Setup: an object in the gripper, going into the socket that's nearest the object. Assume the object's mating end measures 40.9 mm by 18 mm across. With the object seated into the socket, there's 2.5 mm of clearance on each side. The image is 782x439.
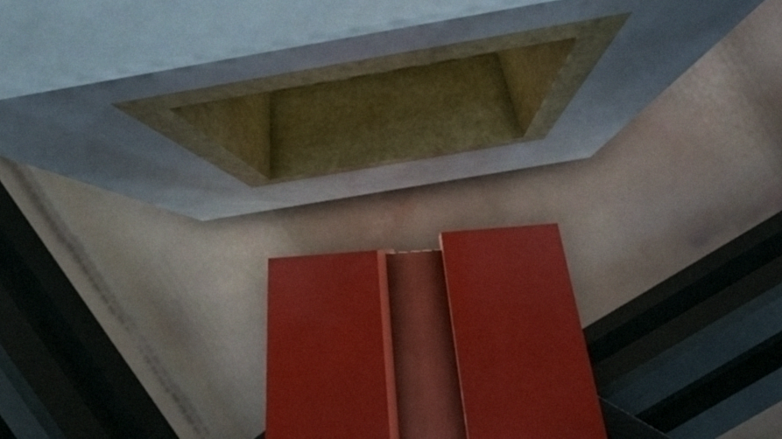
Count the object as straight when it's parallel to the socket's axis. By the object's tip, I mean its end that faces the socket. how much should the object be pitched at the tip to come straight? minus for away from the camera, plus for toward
-8°
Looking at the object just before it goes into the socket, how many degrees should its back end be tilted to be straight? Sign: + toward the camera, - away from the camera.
+8°
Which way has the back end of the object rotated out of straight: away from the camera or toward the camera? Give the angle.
Away from the camera, 8°
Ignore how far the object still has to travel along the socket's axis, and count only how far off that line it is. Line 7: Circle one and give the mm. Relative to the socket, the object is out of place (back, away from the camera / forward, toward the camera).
Back, away from the camera, 11.8 mm
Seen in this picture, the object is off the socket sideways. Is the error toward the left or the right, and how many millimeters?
Toward the right, 1.8 mm
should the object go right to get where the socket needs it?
no
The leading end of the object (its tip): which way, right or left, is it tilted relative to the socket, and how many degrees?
Right, 3°
